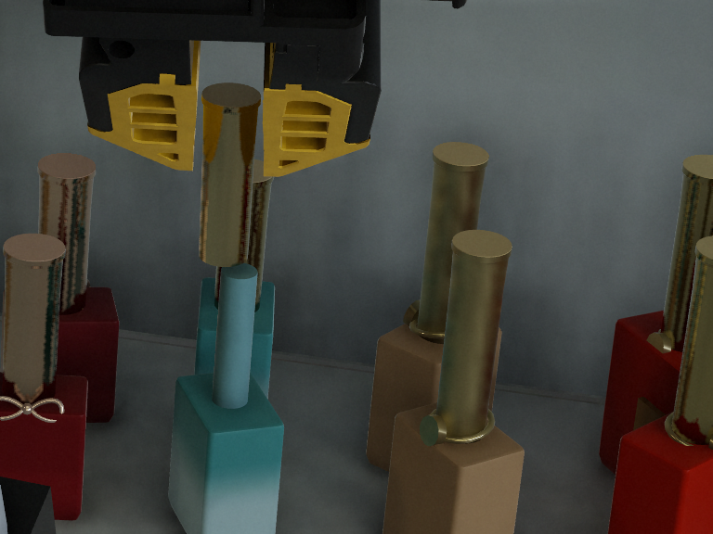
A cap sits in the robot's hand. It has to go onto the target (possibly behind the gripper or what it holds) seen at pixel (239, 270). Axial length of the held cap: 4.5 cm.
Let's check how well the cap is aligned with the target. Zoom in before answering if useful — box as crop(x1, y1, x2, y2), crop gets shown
crop(170, 120, 360, 310)
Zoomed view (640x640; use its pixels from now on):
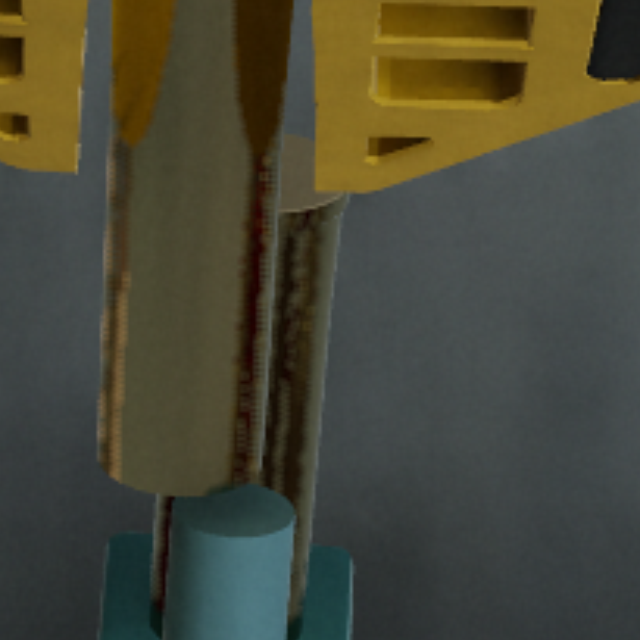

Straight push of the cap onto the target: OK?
No. Move the cap 4 mm right and 4 mm closer to the camera. Then guide it straight on.

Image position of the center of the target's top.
(233, 509)

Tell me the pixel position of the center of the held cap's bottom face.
(179, 458)

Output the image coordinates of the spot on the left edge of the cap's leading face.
(96, 454)

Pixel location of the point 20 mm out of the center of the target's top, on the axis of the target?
(252, 270)

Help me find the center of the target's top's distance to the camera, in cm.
70.9 cm

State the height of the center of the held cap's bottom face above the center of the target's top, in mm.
2 mm

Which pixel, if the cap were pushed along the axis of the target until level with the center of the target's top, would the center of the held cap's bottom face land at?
(178, 480)
